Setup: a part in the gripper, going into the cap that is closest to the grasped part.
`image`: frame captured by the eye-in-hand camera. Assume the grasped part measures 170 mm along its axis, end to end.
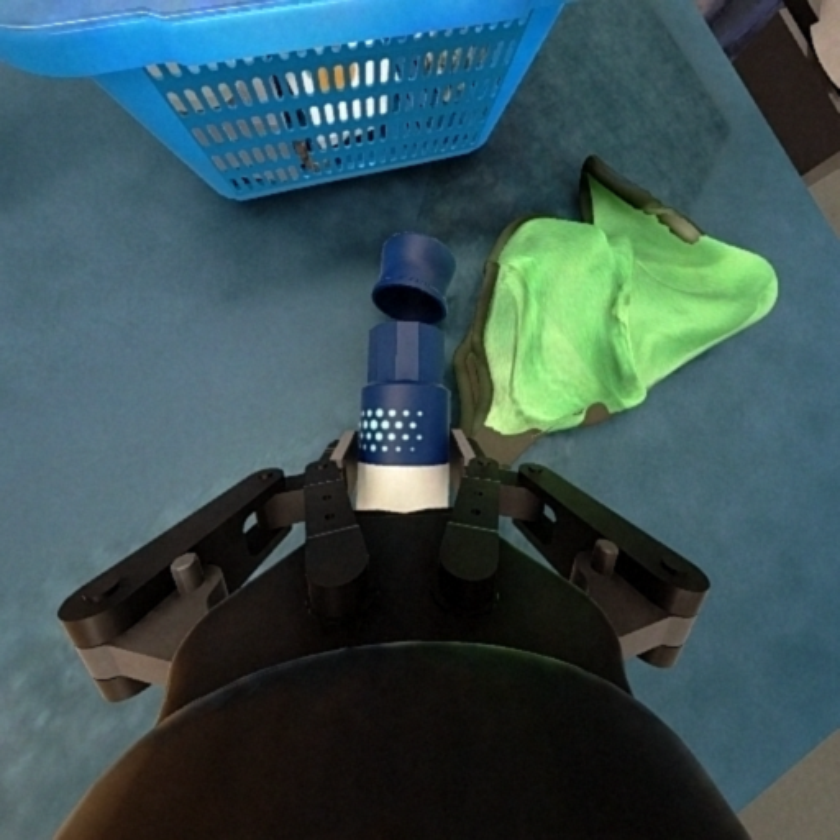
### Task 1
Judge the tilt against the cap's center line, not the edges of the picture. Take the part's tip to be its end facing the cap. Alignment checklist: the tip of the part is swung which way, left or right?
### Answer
left

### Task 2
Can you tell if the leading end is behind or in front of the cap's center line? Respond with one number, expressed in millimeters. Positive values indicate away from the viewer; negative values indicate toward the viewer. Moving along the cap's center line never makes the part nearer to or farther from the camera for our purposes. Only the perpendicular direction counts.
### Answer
-17.7

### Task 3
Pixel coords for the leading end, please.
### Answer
(406, 335)

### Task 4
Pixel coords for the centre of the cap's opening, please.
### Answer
(409, 307)

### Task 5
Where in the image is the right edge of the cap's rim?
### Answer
(442, 316)

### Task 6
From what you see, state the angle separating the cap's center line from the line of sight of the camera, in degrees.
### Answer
63

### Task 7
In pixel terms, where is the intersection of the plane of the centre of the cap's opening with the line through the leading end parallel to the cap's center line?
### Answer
(416, 293)

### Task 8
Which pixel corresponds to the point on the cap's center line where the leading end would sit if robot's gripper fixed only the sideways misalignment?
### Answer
(400, 345)
